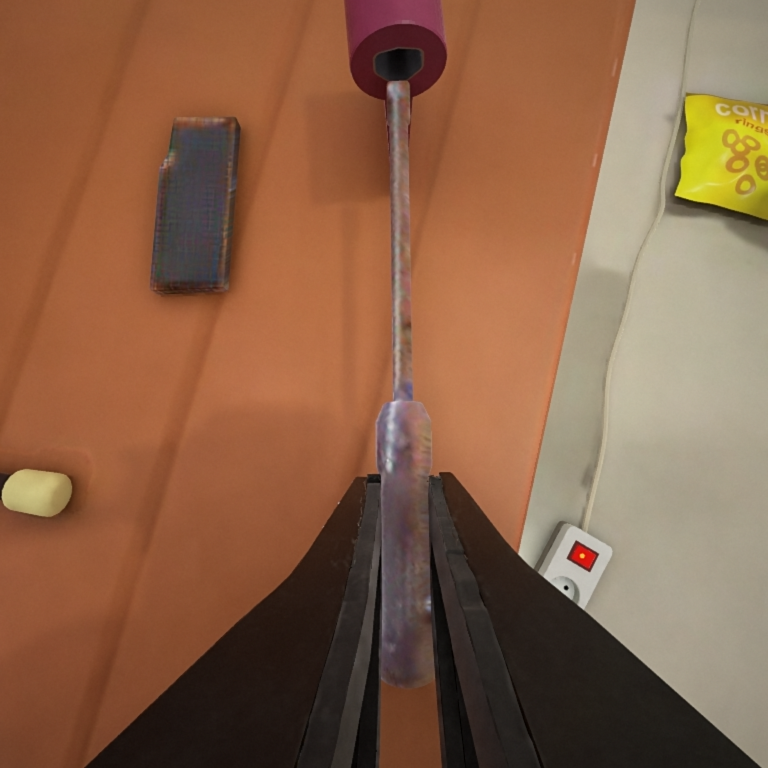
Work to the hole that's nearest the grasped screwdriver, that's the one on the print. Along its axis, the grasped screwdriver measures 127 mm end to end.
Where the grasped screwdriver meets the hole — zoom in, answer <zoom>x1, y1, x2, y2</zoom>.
<zoom>300, 20, 490, 210</zoom>
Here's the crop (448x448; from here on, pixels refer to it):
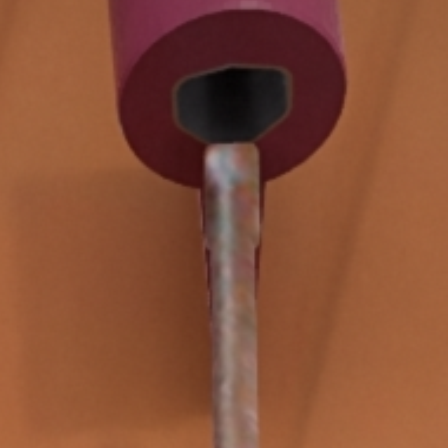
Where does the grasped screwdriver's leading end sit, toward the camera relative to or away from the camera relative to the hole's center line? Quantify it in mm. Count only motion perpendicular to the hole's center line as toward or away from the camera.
Away, 3.4 mm
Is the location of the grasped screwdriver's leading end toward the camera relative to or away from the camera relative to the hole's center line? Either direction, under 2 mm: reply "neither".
Away
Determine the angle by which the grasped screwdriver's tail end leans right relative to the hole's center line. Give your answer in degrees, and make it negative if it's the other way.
-4
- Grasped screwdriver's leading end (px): (231, 150)
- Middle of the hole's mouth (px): (232, 108)
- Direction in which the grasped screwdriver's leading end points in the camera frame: [-0.01, -0.99, 0.13]
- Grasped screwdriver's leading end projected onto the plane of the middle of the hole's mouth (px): (229, 136)
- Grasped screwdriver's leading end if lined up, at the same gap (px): (233, 122)
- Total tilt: 4°
